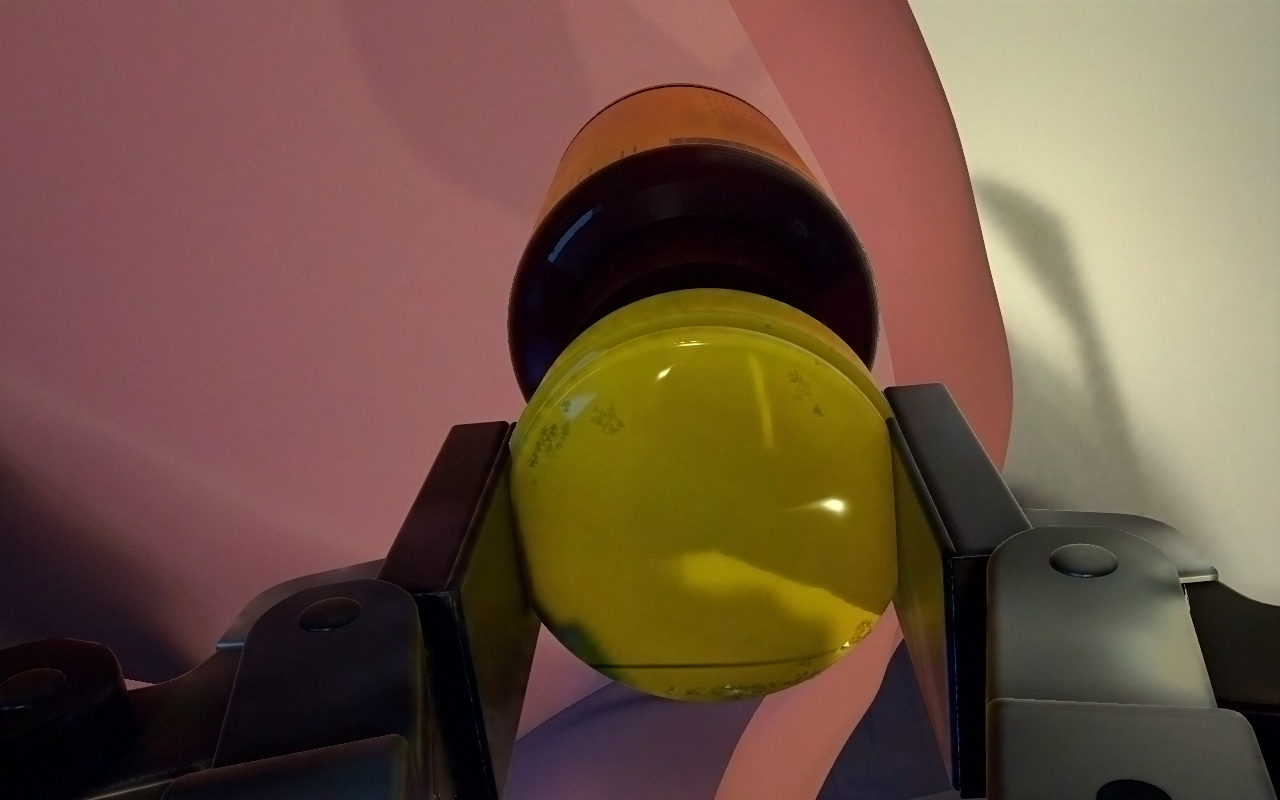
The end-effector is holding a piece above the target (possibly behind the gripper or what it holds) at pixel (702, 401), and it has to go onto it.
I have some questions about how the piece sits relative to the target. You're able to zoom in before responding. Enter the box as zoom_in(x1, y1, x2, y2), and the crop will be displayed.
zoom_in(460, 50, 1130, 720)
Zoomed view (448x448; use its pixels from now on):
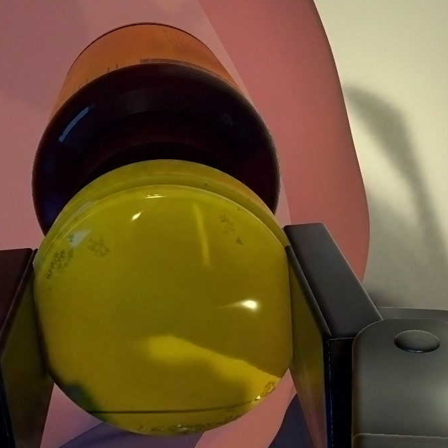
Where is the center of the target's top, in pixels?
(161, 234)
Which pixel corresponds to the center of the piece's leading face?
(165, 281)
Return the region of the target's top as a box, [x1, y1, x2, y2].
[66, 142, 257, 320]
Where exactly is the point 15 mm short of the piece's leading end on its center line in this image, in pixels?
(164, 322)
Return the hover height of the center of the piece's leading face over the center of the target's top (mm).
8 mm
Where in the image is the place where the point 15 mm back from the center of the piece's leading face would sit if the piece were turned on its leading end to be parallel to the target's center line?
(170, 324)
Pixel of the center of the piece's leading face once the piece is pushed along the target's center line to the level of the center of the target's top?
(163, 263)
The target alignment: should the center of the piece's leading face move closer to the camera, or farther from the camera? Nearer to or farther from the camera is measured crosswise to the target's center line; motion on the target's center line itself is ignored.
closer
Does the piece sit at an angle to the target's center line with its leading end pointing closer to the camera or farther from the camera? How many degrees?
farther, 1°
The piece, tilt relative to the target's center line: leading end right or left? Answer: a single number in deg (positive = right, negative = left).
3
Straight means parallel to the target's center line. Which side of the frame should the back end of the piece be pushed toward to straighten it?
Right
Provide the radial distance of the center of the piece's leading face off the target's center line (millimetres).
5 mm
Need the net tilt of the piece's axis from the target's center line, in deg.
3°
